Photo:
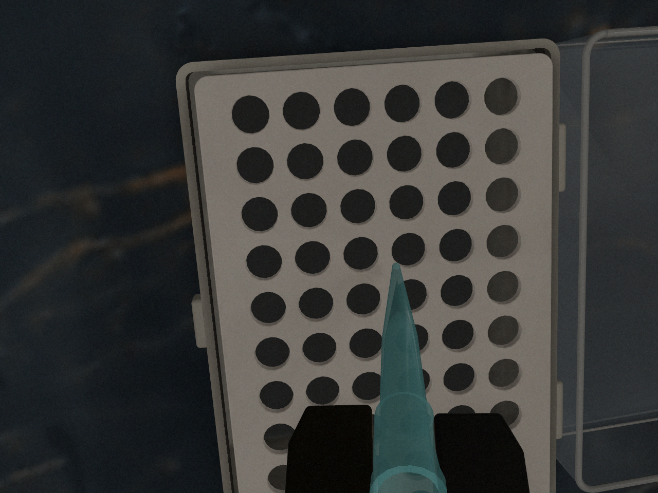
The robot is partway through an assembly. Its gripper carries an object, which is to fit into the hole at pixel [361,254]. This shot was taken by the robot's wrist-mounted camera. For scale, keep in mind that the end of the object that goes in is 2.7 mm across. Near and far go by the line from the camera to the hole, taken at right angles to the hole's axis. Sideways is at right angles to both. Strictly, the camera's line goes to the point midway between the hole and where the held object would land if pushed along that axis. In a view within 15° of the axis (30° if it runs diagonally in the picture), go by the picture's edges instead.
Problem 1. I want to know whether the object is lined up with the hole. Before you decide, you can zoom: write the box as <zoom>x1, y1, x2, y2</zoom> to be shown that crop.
<zoom>290, 180, 480, 370</zoom>
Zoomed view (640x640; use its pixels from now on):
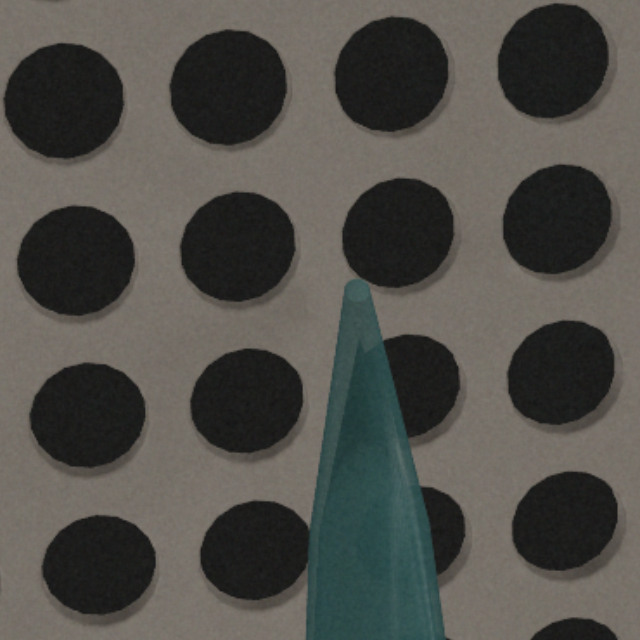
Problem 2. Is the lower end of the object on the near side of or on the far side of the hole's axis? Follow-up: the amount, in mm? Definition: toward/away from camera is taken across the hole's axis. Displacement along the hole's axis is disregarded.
Far side, 5.0 mm
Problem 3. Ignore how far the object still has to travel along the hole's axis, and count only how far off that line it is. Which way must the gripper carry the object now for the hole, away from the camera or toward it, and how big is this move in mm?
Toward the camera, 5.0 mm.
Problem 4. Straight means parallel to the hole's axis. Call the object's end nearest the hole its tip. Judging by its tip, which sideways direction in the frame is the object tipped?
Right
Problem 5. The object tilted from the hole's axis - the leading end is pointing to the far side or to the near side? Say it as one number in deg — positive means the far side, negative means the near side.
-3
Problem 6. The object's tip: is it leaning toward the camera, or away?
toward
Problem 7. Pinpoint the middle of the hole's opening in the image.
(240, 251)
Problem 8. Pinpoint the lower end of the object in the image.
(357, 290)
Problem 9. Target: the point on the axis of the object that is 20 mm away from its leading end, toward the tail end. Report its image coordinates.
(364, 434)
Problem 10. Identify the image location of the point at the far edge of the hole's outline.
(270, 300)
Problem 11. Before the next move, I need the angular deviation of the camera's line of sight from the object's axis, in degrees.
23°
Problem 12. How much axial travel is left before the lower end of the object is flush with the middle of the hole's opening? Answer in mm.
4.1 mm
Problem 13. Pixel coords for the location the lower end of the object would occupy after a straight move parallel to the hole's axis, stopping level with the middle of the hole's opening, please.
(345, 273)
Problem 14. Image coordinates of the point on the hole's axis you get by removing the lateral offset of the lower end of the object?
(248, 267)
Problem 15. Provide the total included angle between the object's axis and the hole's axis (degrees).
12°
